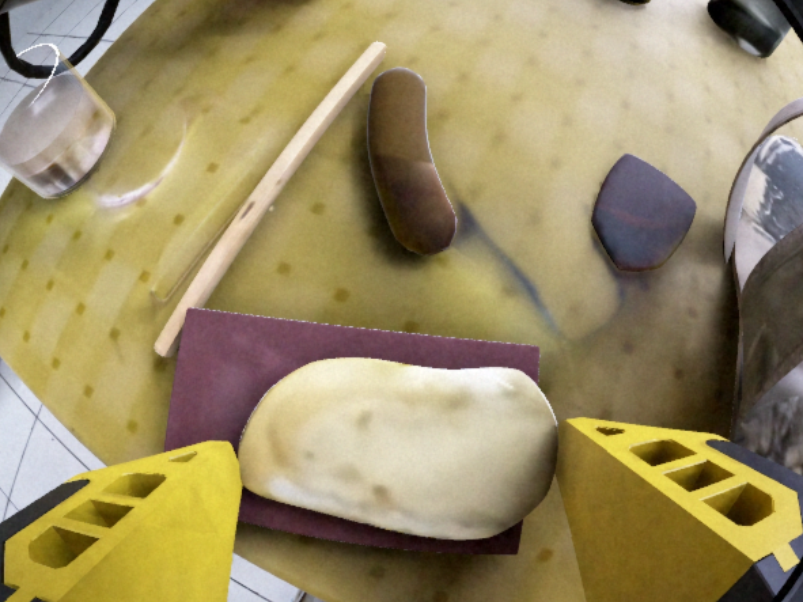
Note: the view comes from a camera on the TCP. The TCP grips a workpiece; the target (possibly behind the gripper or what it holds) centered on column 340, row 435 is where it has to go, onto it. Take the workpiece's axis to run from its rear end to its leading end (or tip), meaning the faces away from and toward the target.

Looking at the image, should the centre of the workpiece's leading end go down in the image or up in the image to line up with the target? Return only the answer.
up
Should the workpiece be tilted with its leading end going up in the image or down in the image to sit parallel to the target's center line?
down
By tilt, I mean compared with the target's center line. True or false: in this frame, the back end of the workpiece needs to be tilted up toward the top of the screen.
True
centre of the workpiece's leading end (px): (397, 450)
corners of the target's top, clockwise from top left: (185, 304), (542, 344), (519, 557), (156, 499)
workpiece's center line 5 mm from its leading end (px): (398, 455)
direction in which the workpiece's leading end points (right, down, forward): [0.03, 0.13, 0.99]
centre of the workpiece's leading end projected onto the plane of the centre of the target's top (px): (397, 448)
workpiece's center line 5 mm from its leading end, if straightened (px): (397, 452)
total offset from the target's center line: 14.8 mm
